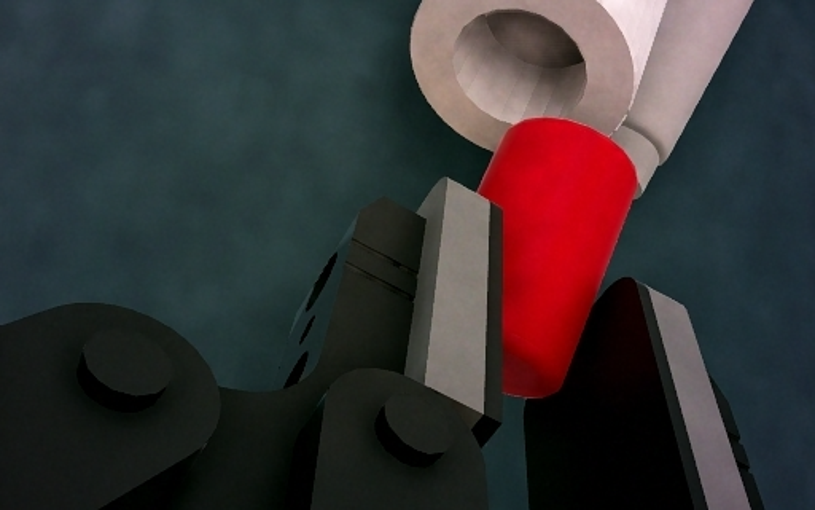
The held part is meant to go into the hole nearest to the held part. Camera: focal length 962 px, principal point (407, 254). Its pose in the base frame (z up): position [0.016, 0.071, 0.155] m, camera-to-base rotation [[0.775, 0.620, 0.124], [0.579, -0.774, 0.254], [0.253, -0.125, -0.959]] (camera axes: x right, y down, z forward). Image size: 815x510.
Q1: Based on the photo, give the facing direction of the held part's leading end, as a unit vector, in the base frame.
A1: [-0.16, 0.97, -0.17]

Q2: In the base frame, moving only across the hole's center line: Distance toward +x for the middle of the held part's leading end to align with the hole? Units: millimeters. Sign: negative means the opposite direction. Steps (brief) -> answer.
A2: Move to the right ≈ -10.6 mm, along [0.95, 0.21, 0.25]
Move away from the viewer ≈ 1.0 mm, along [0.32, -0.39, -0.86]
x: -10.6 × 0.95 + 1.0 × 0.32 = -9.7 mm
=> -9.7

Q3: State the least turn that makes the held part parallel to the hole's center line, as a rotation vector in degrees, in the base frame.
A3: [-16, -3, -4]

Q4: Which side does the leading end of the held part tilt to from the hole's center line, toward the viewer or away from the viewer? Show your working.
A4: Leading end at (571, 158)
20 mm back along its center line: (513, 296)
If it were straight, that would be at (527, 272)
The difference has a component of 33.4 px away from the viewer
At about 5.81 px/mm, that's 33.4 / 5.81 = 5.7 mm
Its tail end leans asin(5.7 / 20) = 17° that way, so its leading end points toward the viewer
=> toward
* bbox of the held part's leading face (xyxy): [504, 111, 640, 199]
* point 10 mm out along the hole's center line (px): (496, 114)

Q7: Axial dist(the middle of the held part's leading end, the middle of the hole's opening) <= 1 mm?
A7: no
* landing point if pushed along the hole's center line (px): (595, 95)
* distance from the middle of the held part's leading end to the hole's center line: 10.7 mm
